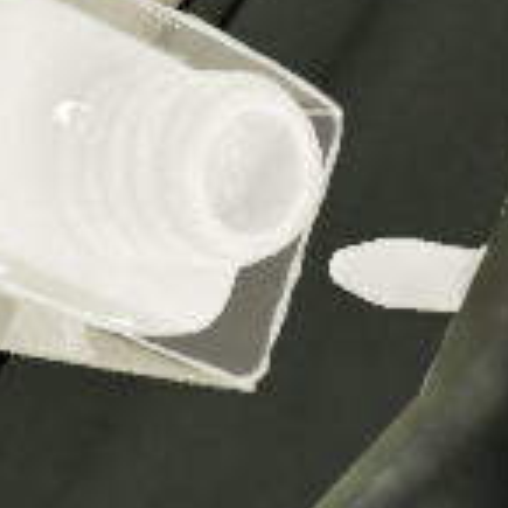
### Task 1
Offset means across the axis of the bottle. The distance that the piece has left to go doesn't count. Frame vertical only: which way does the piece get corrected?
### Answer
Toward the top
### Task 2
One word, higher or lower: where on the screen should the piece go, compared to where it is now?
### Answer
higher
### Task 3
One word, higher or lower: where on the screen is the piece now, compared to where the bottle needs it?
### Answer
lower
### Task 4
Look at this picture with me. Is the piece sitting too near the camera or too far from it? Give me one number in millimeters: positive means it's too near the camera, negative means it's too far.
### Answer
+5 mm
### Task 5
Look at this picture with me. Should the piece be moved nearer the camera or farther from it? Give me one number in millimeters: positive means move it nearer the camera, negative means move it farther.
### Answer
-5 mm
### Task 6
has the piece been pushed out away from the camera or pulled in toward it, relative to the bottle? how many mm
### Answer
pulled in toward the camera, 5 mm
